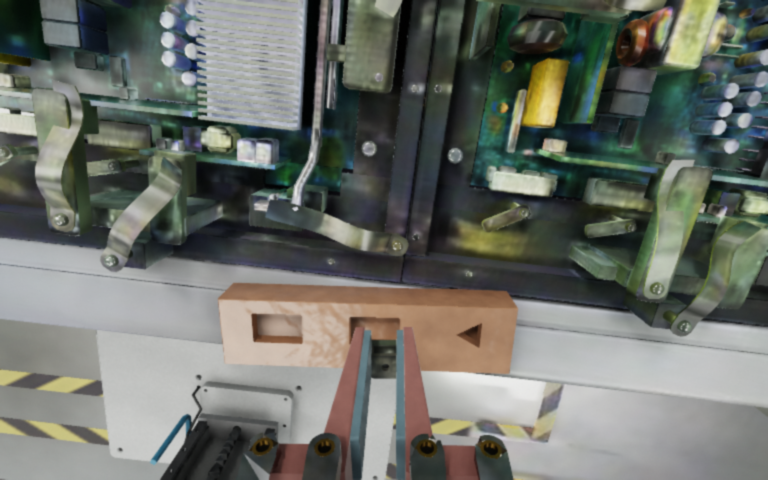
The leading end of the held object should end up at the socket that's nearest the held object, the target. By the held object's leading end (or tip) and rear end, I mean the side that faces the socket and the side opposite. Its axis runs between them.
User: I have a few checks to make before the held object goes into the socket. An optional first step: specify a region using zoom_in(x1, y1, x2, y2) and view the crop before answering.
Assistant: zoom_in(320, 280, 430, 390)
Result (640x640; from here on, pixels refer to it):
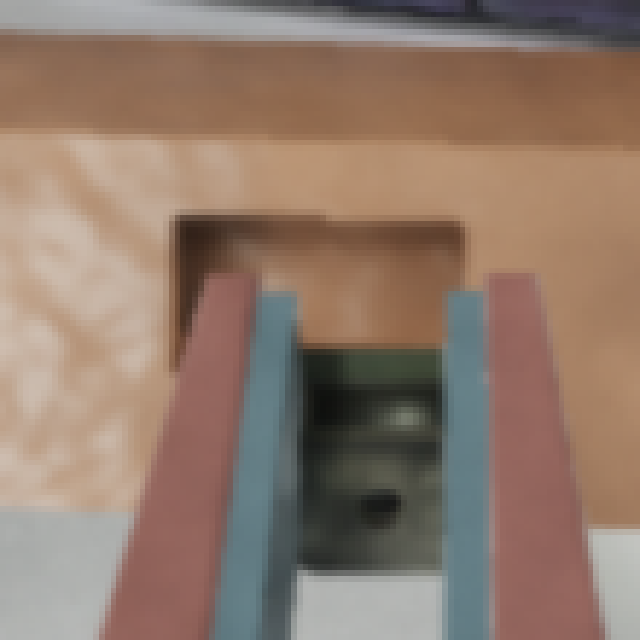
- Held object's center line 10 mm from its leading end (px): (348, 484)
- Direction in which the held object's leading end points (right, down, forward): [0.03, -0.28, 0.96]
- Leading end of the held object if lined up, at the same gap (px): (299, 491)
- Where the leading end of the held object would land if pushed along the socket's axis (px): (363, 236)

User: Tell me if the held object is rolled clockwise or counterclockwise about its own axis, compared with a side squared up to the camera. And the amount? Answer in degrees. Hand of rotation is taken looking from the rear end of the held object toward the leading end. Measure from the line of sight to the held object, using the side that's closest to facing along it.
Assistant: Counterclockwise, 5°

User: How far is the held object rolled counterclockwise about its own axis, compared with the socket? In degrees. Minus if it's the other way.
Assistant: 3

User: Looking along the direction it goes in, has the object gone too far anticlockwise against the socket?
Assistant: Yes

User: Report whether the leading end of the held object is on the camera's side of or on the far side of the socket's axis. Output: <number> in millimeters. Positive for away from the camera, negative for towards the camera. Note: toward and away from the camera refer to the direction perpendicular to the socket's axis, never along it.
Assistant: -8

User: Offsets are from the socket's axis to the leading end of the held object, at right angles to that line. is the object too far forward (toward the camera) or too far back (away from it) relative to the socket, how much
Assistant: too far forward, 8 mm
